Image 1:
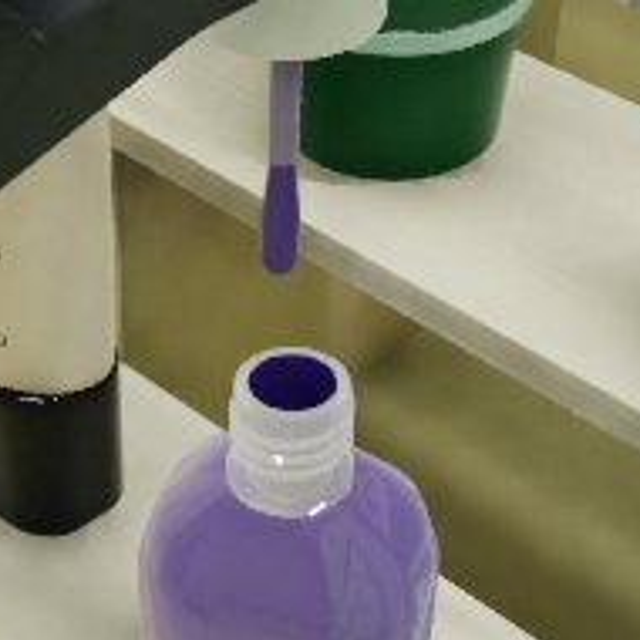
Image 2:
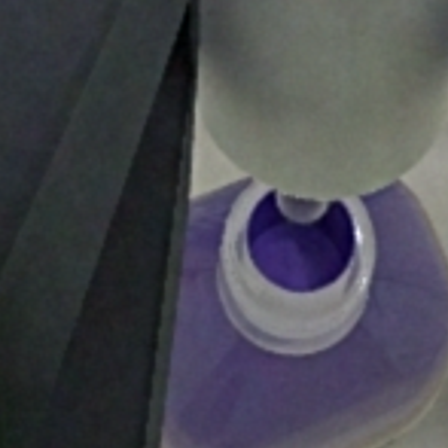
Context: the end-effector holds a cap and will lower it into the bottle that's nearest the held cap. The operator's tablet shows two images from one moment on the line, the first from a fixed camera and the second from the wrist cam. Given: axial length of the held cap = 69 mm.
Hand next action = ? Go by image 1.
It's lined up and straight, so slide it straight in.
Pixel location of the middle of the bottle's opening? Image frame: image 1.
[292, 381]
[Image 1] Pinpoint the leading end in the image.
[278, 267]
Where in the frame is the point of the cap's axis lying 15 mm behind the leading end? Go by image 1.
[283, 135]
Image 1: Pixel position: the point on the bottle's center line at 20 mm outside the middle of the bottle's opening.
[297, 222]
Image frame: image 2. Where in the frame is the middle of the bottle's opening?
[301, 235]
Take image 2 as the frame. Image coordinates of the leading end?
[301, 202]
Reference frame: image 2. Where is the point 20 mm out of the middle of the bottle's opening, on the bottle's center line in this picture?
[315, 163]
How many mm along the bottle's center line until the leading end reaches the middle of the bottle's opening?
15.2 mm
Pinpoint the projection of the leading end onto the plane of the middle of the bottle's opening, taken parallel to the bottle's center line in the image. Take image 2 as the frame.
[291, 254]
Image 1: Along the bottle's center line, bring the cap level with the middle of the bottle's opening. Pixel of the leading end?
[275, 385]
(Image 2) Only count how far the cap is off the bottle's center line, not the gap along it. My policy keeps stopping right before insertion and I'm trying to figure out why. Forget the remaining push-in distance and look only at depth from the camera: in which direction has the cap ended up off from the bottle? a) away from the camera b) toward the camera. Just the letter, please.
b
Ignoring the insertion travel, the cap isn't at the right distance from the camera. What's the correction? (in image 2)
Move it farther from the camera.
